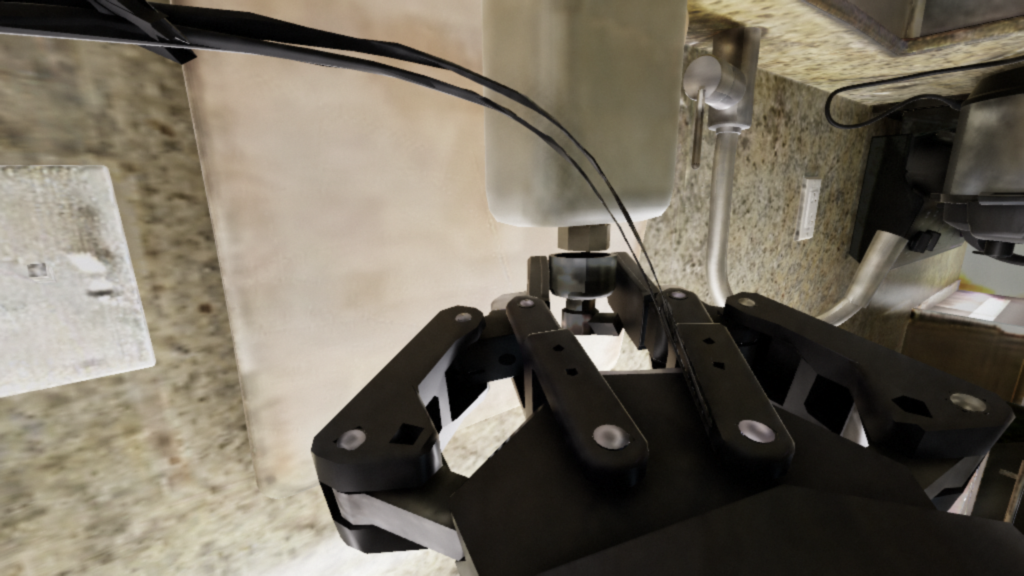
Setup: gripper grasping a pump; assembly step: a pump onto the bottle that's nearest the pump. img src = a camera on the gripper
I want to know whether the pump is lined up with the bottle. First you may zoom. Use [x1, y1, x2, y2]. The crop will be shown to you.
[490, 230, 620, 360]
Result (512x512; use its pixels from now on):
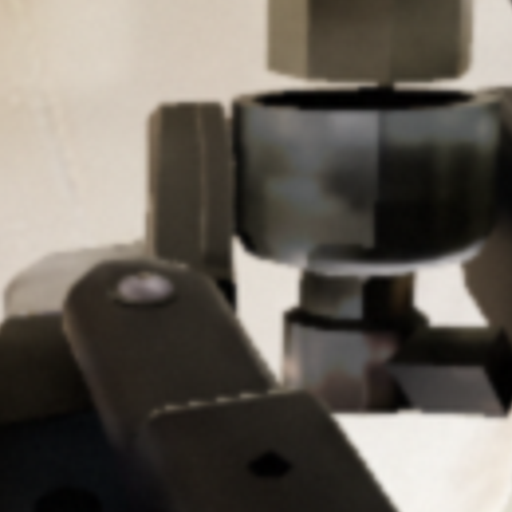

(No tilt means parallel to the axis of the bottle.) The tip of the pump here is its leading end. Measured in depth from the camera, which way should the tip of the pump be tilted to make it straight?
Toward the camera

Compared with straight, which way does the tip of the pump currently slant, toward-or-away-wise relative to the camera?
Away from the camera

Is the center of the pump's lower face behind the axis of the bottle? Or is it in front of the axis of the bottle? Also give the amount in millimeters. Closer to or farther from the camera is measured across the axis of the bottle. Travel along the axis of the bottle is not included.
Hard to tell from this view: somewhere between 10.0 mm in front and 3.0 mm behind. I'd look again from closer, or from another side.
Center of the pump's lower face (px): (363, 92)
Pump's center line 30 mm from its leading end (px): (352, 392)
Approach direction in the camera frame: [0.00, -0.97, -0.23]
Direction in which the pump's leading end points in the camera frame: [0.00, -0.98, -0.20]
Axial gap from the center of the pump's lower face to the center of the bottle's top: 1.8 mm
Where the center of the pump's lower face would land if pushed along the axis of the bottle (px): (364, 74)
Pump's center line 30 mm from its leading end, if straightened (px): (352, 390)
